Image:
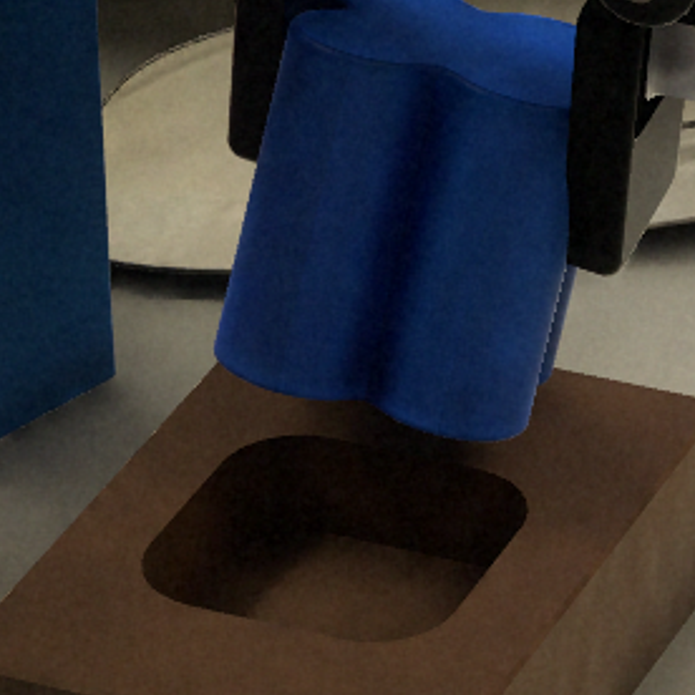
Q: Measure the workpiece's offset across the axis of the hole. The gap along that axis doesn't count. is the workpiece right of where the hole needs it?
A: yes

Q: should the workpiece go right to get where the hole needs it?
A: no

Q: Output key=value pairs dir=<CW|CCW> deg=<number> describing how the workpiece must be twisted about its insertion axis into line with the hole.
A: dir=CW deg=13.2

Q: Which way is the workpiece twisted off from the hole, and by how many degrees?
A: Counterclockwise, 13.2°

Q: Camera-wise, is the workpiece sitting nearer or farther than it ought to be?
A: farther

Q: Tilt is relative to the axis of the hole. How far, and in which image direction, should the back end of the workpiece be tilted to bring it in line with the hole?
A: 14.0° to the left

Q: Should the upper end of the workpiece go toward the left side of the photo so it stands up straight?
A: Yes

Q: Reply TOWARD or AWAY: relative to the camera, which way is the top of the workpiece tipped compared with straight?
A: AWAY
